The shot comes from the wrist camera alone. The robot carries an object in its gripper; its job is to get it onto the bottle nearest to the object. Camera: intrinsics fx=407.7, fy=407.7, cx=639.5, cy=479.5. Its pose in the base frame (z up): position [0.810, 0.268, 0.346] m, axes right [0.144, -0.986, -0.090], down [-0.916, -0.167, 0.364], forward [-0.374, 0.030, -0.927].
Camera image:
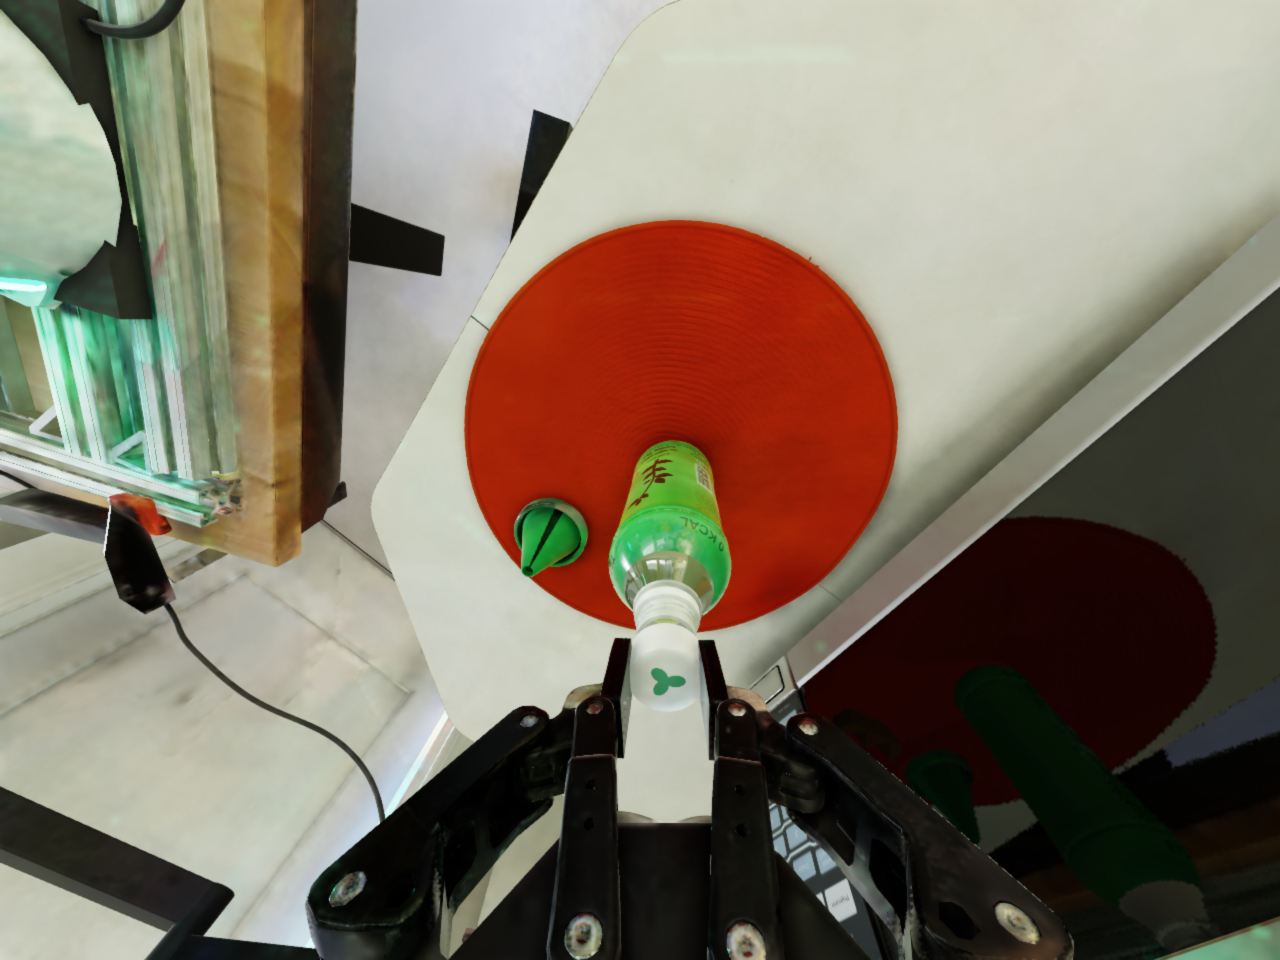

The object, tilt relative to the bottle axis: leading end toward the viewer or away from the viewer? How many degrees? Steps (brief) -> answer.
Leading end at [666, 652]
10 mm back along its center line: [666, 669]
If it were straight, that would be at [665, 671]
The difference has a component of 1.9 px toward the viewer
At about 1.89 px/mm, that's 1.9 / 1.89 = 1.0 mm
Its rear end leans asin(1.0 / 10) = 6° that way, so its leading end points away from the viewer
Final answer: 6 deg away
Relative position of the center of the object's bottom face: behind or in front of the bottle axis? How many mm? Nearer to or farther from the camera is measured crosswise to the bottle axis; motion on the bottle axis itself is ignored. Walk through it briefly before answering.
Leading end at [666, 652], bottle at [666, 638]
Gap along the axis ≈ 4.4 mm
Pushed straight on, it lands at [666, 645]
Its miss has a component of 6.6 px away from the viewer
Scale that way ≈ 1.82 px/mm
Offset = 6.6 / 1.82 = 3.6 mm
Final answer: 3.6 mm behind
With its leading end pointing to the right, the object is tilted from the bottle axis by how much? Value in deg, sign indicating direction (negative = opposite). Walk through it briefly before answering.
Leading end at [666, 652]
10 mm back along its center line: [666, 669]
If it were straight, that would be at [665, 671]
The difference has a component of 0.7 px to the right
At about 2.51 px/mm, that's 0.7 / 2.51 = 0.3 mm
Its rear end leans asin(0.3 / 10) = 2° that way, so its leading end points to the left
Final answer: -2
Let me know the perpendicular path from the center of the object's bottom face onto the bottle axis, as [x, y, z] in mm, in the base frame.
[3.5, 0.7, 0.0]
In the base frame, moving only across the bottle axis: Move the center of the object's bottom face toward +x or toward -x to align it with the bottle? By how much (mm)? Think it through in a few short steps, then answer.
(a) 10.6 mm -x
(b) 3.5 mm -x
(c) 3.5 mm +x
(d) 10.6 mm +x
Move to the right ≈ -0.2 mm, along [0.14, -0.99, 0.00]
Move away from the viewer ≈ -3.6 mm, along [-0.99, -0.14, 0.00]
x: -0.2 × 0.14 + -3.6 × -0.99 = 3.5 mm
Final answer: c
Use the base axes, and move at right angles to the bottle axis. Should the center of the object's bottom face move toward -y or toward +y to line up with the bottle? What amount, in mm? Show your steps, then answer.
Move to the right ≈ -0.2 mm, along [0.14, -0.99, 0.00]
Move away from the viewer ≈ -3.6 mm, along [-0.99, -0.14, 0.00]
y: -0.2 × -0.99 + -3.6 × -0.14 = 0.7 mm
Final answer: 0.7 mm +y
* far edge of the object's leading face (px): [664, 682]
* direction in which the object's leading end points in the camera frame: [0.06, -0.27, 0.96]
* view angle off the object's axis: 39 deg
